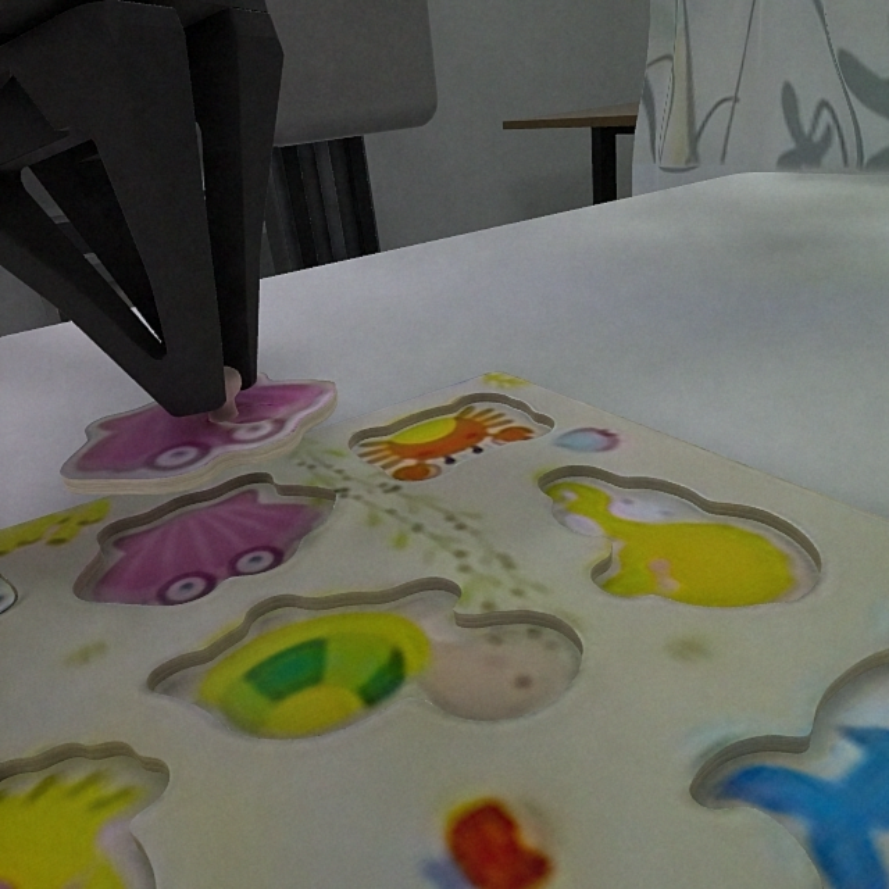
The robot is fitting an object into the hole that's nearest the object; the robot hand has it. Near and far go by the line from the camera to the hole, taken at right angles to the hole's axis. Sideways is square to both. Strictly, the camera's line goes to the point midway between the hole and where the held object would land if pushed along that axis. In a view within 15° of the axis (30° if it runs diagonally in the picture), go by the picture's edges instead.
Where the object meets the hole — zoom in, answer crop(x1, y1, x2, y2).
crop(0, 210, 540, 750)
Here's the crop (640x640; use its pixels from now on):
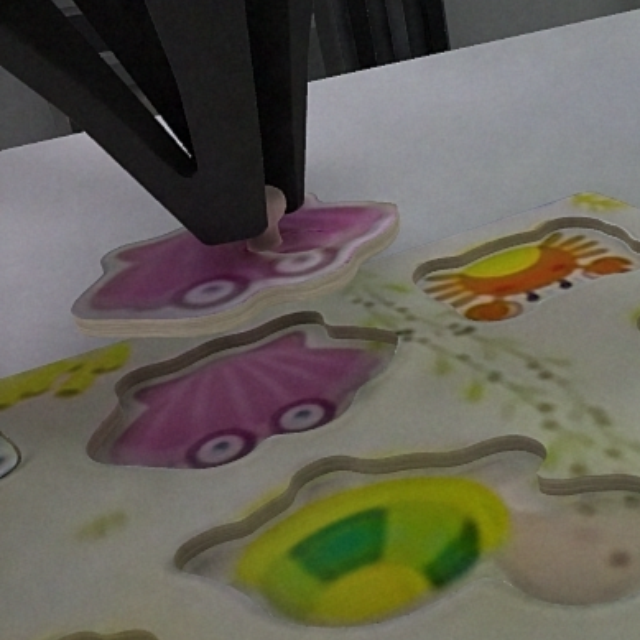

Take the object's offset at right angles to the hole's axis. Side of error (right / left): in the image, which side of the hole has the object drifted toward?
Right

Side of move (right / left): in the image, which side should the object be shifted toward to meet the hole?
Left

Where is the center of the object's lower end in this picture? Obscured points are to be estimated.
[248, 265]

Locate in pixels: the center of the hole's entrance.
[250, 384]

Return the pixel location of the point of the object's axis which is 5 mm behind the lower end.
[242, 243]

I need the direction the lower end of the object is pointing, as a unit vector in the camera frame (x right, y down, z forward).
[0.12, 0.89, 0.43]

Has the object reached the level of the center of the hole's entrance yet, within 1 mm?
no

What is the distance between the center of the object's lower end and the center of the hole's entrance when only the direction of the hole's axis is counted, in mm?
27.1

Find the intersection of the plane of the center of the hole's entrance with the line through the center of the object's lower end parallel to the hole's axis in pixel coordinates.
[280, 377]
